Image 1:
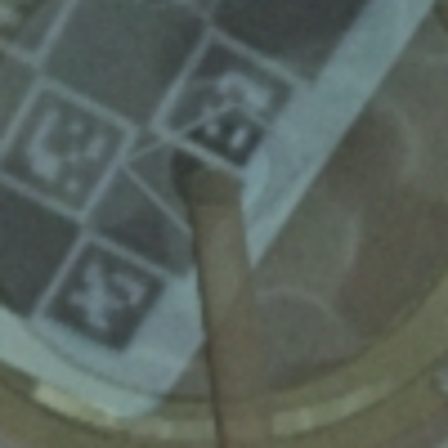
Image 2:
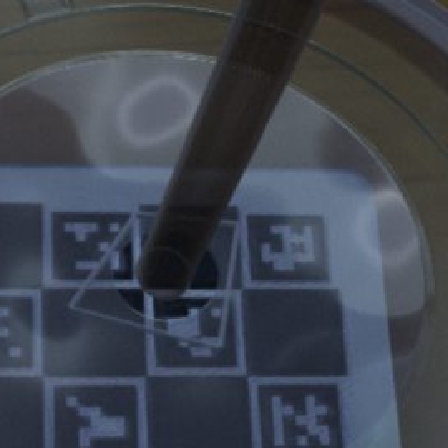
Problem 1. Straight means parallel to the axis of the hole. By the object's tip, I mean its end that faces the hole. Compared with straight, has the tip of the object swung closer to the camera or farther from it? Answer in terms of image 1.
closer
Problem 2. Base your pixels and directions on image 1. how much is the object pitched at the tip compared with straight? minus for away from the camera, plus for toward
+13°
